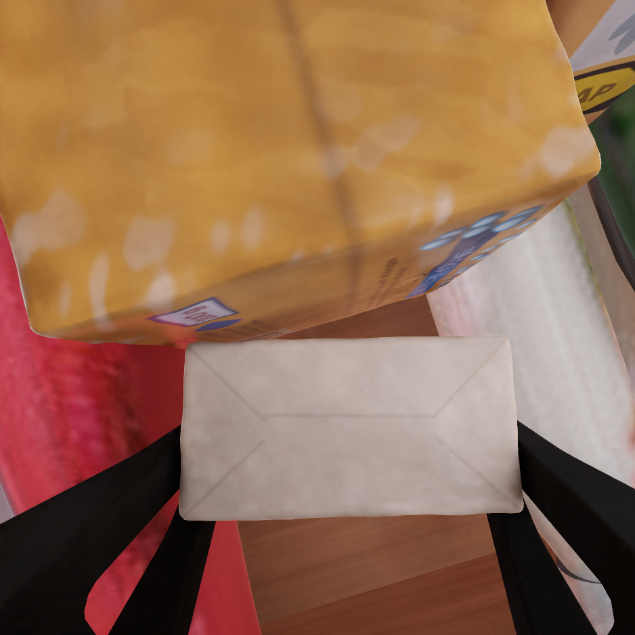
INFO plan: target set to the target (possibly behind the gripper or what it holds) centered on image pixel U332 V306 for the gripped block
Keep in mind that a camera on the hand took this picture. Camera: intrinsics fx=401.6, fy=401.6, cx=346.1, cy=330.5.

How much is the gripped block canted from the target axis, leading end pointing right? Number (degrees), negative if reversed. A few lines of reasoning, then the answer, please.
Leading end at (347, 350)
30 mm back along its center line: (350, 453)
If it were straight, that would be at (376, 447)
The difference has a component of 27.0 px left
At about 3.42 px/mm, that's 27.0 / 3.42 = 7.9 mm
Its rear end leans asin(7.9 / 30) = 15° that way, so its leading end points right
Answer: 15

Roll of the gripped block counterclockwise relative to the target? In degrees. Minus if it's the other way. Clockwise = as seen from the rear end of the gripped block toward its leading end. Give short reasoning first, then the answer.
Across its leading end, its midline runs from (231, 352) to (464, 347)
Matched to the target, that would run from (230, 352) to (463, 347)
So it's rolled about 1° counterclockwise
Answer: 1

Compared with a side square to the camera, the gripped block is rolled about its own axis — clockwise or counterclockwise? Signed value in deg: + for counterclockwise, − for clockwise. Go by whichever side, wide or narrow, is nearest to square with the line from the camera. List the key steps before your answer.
Across its leading end, its midline runs from (231, 352) to (464, 347)
Square to the camera, that would run from (231, 352) to (464, 347)
So it's rolled about 0°
Answer: 0

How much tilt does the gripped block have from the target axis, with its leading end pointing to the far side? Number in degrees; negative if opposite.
5

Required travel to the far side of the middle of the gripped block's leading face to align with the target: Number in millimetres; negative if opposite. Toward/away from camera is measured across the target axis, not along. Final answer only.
-15.3

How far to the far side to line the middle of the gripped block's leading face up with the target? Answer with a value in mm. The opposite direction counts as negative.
-15.3

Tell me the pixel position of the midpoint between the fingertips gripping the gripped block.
(350, 416)

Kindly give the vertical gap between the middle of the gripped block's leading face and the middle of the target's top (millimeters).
11.9 mm

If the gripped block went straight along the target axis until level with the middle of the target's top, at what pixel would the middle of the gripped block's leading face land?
(336, 312)

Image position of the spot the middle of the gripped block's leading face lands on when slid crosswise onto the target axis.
(345, 349)

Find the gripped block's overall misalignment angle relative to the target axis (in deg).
16°
